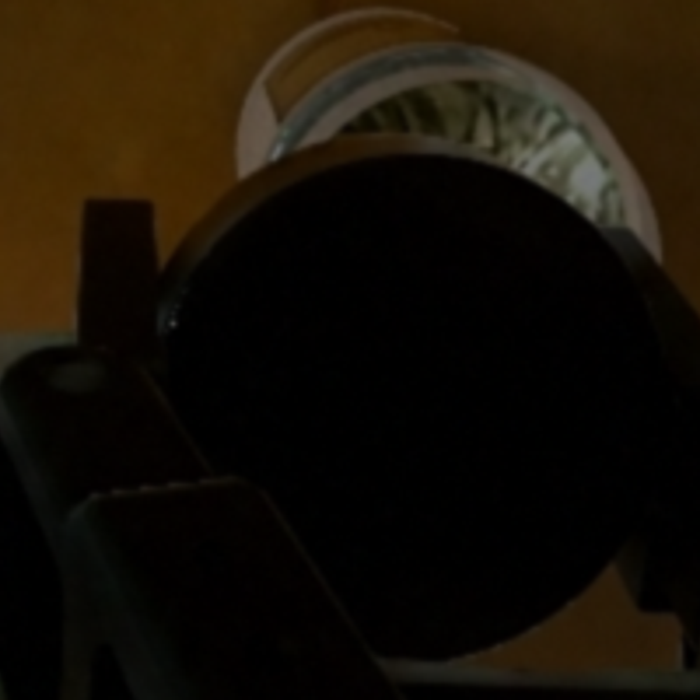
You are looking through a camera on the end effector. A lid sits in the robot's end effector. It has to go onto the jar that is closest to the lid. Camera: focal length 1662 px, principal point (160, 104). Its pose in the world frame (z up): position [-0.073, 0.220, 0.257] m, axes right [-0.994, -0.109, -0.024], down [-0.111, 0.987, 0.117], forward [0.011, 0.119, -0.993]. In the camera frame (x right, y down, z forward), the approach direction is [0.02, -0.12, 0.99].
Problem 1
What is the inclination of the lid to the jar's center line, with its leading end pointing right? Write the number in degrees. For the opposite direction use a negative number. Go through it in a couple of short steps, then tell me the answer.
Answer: Leading end at (380, 375)
10 mm back along its center line: (404, 409)
If it were straight, that would be at (393, 408)
The difference has a component of 11.5 px right
At about 11.85 px/mm, that's 11.5 / 11.85 = 1.0 mm
Its back end leans asin(1.0 / 10) = 6° that way, so its leading end points left
So: -6
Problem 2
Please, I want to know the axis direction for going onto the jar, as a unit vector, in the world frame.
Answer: [0.00, 0.00, -1.00]
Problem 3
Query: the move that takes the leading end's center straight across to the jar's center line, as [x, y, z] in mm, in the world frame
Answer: [-10.4, -6.2, 0.0]
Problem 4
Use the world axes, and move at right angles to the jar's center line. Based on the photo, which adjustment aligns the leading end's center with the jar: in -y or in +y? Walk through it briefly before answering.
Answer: Move right ≈ 11.0 mm, along [-0.99, -0.11, 0.00]
Move down in the image ≈ -5.0 mm, along [-0.11, 0.99, 0.00]
y: 11.0 × -0.11 + -5.0 × 0.99 = -6.2 mm
So: -y
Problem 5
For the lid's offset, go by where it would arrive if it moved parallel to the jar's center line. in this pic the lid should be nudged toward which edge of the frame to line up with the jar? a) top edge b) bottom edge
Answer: a
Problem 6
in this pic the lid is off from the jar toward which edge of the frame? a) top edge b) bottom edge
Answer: b
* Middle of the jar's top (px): (451, 249)
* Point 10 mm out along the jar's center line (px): (465, 269)
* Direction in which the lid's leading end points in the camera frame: [-0.07, -0.13, 0.99]
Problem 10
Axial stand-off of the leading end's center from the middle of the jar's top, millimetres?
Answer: Can't tell exactly from nearly end-on: about 19 to 39 mm. A look from the side would settle it.
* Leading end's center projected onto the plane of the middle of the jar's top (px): (349, 293)
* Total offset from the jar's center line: 12.1 mm
